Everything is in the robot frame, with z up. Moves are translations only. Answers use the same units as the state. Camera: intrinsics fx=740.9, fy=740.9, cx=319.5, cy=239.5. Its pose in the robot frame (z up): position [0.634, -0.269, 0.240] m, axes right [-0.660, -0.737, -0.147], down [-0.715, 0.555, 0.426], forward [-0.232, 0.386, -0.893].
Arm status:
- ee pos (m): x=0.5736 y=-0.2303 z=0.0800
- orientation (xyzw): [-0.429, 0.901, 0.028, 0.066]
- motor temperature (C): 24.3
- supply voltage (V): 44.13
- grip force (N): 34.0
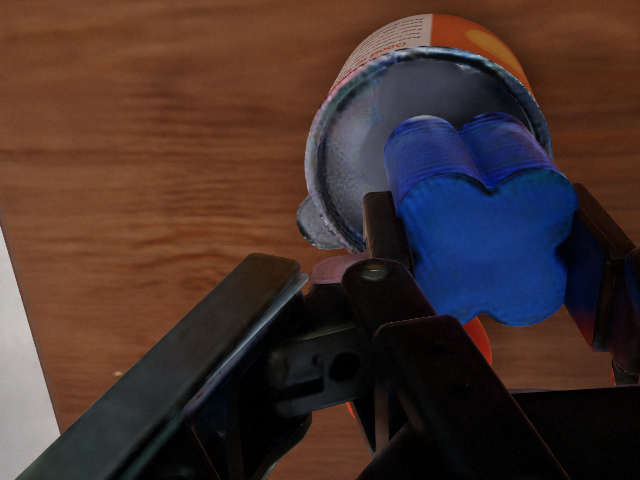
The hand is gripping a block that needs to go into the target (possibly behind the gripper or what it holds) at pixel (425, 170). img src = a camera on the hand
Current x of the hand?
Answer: 0.5736
